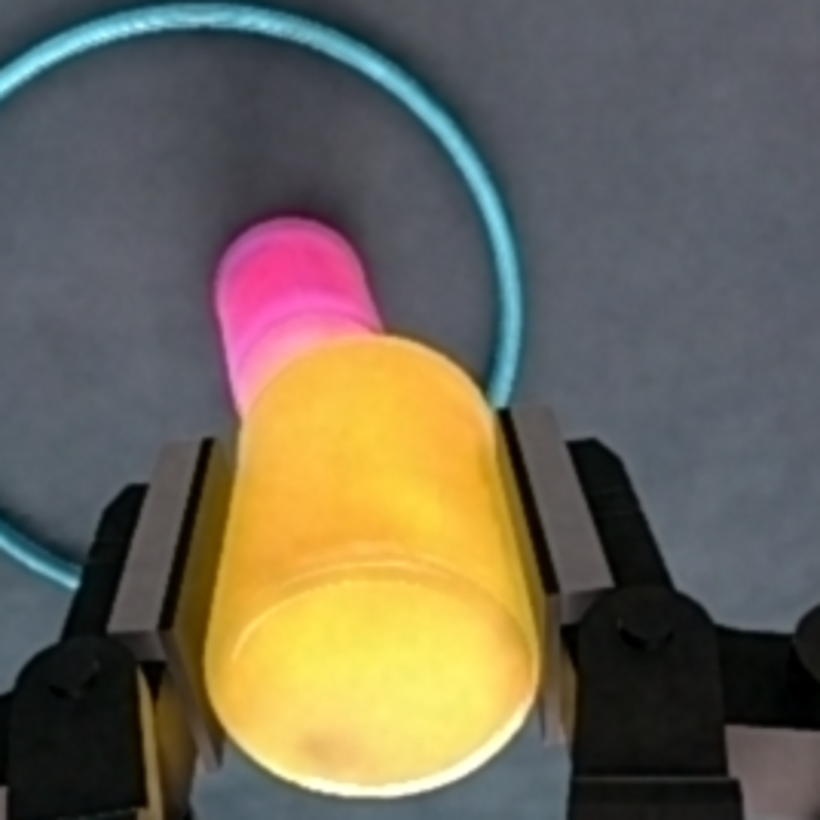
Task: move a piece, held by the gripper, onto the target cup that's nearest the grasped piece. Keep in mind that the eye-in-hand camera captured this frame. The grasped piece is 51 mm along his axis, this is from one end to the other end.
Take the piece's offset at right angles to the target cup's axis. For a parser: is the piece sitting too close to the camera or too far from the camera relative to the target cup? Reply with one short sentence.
It is too close to the camera.
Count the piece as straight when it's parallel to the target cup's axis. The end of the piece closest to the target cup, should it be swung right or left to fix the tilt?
It should be swung left.
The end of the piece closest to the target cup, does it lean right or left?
It leans right.
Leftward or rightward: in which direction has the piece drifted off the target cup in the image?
Rightward
